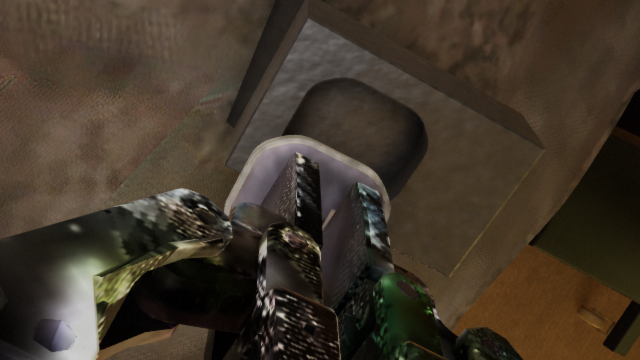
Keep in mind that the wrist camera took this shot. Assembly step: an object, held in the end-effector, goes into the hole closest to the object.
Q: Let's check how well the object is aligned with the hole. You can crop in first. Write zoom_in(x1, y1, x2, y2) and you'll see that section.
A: zoom_in(100, 0, 460, 360)
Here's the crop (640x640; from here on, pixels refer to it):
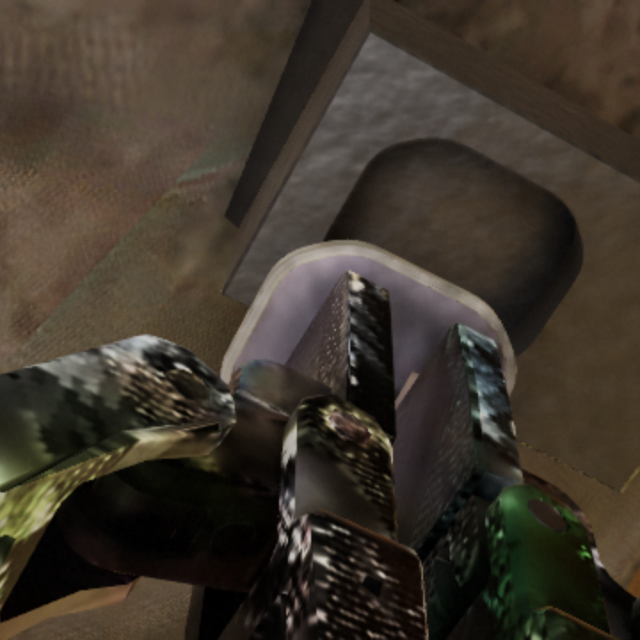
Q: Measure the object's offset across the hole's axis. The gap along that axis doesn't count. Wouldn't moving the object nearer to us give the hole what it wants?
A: Yes
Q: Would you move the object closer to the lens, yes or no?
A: Yes
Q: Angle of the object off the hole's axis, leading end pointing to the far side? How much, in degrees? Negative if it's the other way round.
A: 5
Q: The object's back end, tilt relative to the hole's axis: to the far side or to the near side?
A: Near side
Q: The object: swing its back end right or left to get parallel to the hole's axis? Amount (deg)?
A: Left, 6°
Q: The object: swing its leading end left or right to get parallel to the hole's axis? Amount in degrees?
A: Right, 6°
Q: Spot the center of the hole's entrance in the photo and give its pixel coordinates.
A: (452, 256)
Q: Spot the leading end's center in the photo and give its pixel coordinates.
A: (368, 370)
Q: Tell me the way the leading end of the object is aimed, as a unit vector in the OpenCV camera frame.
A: [-0.11, -0.33, 0.94]
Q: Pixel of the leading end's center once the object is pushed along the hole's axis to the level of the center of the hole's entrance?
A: (371, 268)
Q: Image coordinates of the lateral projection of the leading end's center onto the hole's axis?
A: (463, 357)
